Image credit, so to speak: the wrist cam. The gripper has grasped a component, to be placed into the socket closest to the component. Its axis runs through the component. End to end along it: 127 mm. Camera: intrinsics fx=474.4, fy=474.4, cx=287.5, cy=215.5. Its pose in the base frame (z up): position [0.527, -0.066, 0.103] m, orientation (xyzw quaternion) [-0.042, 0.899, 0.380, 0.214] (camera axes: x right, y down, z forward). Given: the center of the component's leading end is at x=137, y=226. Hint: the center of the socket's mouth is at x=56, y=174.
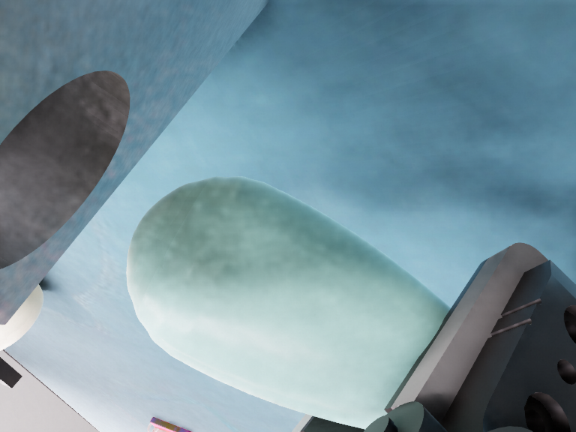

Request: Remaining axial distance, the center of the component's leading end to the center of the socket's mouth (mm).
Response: 12 mm
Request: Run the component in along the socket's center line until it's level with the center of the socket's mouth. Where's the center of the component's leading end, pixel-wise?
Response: x=71, y=181
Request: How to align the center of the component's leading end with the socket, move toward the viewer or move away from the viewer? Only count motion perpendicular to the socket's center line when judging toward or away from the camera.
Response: toward
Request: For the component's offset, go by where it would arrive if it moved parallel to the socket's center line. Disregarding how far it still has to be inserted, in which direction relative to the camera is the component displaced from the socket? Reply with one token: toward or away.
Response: away
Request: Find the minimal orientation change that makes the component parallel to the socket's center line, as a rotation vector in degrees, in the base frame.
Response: [4, 6, 0]
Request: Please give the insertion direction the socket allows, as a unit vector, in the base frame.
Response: [0.87, -0.50, 0.00]
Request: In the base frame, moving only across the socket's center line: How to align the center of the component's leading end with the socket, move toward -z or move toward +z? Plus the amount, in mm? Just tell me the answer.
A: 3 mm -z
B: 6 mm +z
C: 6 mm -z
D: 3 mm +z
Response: D
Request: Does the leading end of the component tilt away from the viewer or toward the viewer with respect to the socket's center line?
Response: toward
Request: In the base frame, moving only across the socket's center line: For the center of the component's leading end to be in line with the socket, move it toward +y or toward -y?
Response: -y
